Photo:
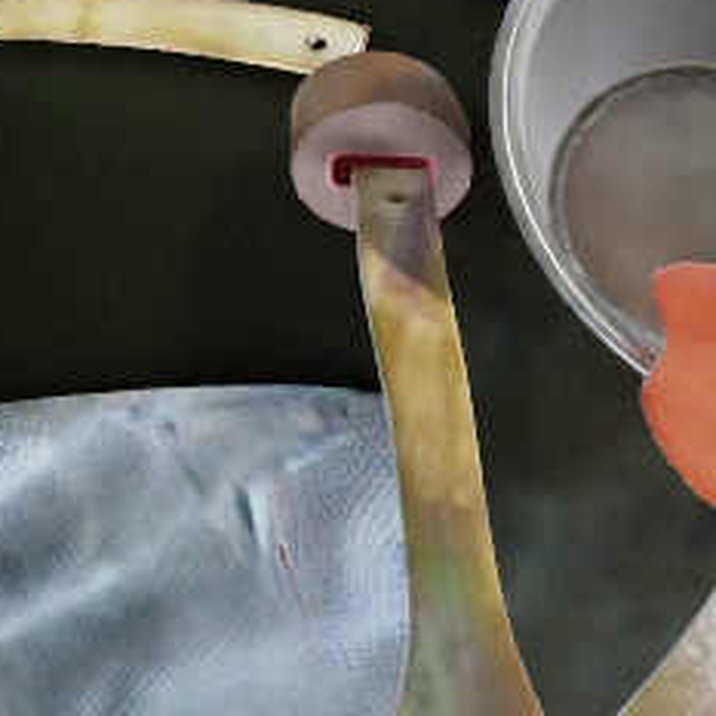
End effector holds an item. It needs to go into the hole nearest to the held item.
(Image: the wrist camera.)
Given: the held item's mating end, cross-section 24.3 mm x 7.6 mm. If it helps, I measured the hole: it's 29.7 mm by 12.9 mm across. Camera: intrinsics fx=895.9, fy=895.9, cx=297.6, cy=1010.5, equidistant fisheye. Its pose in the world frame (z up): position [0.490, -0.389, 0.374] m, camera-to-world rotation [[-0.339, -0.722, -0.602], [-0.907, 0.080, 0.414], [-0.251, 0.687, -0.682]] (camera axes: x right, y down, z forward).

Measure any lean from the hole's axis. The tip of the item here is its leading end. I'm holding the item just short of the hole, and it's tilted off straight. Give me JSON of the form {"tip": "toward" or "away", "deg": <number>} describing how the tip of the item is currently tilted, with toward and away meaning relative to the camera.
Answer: {"tip": "away", "deg": 3}

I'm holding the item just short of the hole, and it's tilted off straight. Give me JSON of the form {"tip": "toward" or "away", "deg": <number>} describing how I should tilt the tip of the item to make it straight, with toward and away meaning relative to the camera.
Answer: {"tip": "toward", "deg": 3}

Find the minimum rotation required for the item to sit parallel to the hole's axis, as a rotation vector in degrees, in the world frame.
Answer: [-2, -2, -1]

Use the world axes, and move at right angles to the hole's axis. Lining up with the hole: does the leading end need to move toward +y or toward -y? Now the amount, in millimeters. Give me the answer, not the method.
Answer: +y, 3 mm

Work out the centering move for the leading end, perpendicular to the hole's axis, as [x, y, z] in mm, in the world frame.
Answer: [0.5, 2.8, 0.3]

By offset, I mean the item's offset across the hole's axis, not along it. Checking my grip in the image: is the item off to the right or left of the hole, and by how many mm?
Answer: Right, 3 mm

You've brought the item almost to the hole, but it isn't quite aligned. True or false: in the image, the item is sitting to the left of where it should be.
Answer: False

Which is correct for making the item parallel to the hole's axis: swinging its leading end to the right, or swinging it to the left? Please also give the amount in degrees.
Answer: right, 1°

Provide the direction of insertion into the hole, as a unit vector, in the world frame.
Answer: [0.68, -0.05, -0.73]

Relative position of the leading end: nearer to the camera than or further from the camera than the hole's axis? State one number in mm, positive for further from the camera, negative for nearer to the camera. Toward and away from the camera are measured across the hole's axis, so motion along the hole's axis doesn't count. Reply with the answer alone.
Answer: 0
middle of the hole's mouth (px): (381, 171)
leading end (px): (391, 174)
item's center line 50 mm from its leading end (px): (406, 260)
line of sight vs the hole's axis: 33°
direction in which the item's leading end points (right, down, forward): [-0.02, -0.99, 0.11]
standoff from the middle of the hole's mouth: 2 mm
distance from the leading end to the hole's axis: 3 mm
